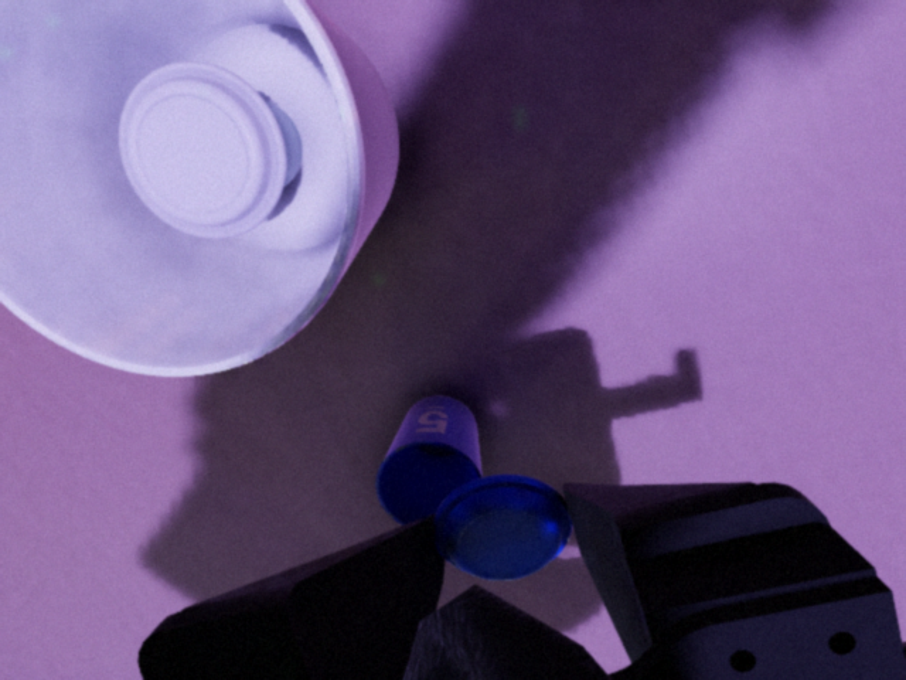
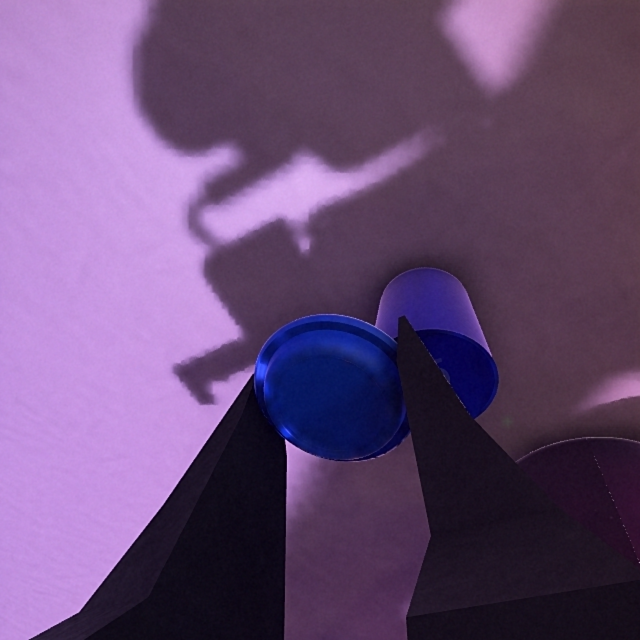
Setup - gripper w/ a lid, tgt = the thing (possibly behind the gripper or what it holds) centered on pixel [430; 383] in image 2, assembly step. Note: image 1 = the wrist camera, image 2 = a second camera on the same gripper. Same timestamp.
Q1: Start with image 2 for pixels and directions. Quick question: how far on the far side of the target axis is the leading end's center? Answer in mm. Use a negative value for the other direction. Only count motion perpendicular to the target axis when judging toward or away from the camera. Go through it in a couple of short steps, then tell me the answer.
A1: Image 2: leading end at (336, 388), target at (430, 383)
Image 1: leading end at (501, 524), target at (429, 488)
Let g be the gap along the axis, d the offset away from image 2's camera, and s the offset to the right in image 2
s ≈ -21.3 mm
In image 2 it looks -0.2 mm out along the axis: 0.64 g + 0.76 d + 0.1 s = -0.2
In image 1 it looks 5.9 mm out along the axis: 0.58 g - 0.81 d - 0.01 s = 5.9
Solving: g = 6.1 mm, d = -2.6 mm
Answer: -2.6

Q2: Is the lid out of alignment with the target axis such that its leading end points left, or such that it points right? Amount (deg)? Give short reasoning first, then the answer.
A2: Leading end at (336, 388)
10 mm back along its center line: (326, 413)
If it were straight, that would be at (332, 419)
The difference has a component of 5.9 px left
At about 4.72 px/mm, that's 5.9 / 4.72 = 1.3 mm
Its back end leans asin(1.3 / 10) = 7° that way, so its leading end points right
Answer: 7° right

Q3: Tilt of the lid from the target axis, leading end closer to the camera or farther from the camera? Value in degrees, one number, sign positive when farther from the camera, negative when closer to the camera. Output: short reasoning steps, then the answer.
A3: Leading end at (336, 388)
10 mm back along its center line: (326, 413)
If it were straight, that would be at (332, 419)
The difference has a component of 4.6 px closer to the camera
At about 3.51 px/mm, that's 4.6 / 3.51 = 1.3 mm
Its back end leans asin(1.3 / 10) = 7° that way, so its leading end points farther from the camera
Answer: 7
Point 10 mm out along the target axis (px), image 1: (425, 510)
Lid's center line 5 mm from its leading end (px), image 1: (503, 538)
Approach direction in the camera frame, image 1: [0.07, -0.36, 0.93]
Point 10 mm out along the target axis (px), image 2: (432, 413)
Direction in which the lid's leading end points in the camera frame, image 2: [0.24, -0.43, 0.87]
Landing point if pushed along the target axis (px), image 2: (338, 371)
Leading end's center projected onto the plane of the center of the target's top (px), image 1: (501, 510)

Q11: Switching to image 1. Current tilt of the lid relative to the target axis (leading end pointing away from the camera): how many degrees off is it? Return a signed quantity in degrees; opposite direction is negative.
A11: -8

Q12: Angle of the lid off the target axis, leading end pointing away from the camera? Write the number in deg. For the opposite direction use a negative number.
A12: -8

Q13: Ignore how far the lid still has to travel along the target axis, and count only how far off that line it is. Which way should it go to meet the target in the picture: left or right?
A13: Left

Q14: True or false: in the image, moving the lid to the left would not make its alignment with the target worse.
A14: True
